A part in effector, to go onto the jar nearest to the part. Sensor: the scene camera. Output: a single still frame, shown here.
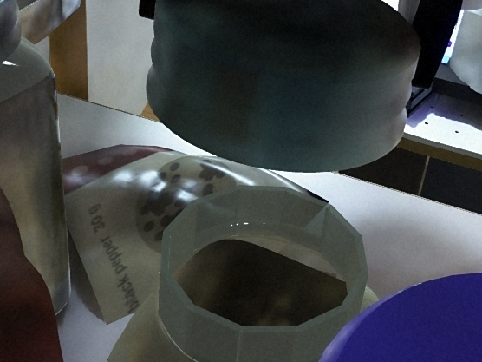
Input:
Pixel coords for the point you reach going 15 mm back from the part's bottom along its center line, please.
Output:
[293, 20]
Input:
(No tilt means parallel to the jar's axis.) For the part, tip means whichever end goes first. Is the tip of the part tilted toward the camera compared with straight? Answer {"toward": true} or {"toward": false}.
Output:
{"toward": true}
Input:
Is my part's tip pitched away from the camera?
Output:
No.
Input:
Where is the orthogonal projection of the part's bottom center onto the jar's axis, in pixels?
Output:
[284, 114]
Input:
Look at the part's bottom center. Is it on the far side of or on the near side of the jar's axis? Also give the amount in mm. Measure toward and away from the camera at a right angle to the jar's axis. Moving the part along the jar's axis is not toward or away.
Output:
far side, 4.0 mm
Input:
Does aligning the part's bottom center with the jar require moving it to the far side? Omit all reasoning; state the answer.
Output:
no
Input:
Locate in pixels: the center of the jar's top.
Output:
[266, 252]
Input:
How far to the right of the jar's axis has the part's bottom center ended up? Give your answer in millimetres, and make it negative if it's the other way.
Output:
-1.1
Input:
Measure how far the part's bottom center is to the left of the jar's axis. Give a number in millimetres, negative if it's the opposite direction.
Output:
1.1
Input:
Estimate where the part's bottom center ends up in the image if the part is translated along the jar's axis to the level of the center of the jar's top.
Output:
[261, 236]
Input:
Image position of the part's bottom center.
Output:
[279, 100]
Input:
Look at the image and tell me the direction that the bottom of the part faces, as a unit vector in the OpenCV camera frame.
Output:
[-0.20, 0.87, 0.44]
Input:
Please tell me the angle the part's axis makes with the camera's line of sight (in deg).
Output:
62 deg
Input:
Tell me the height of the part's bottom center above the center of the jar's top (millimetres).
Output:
31.9 mm
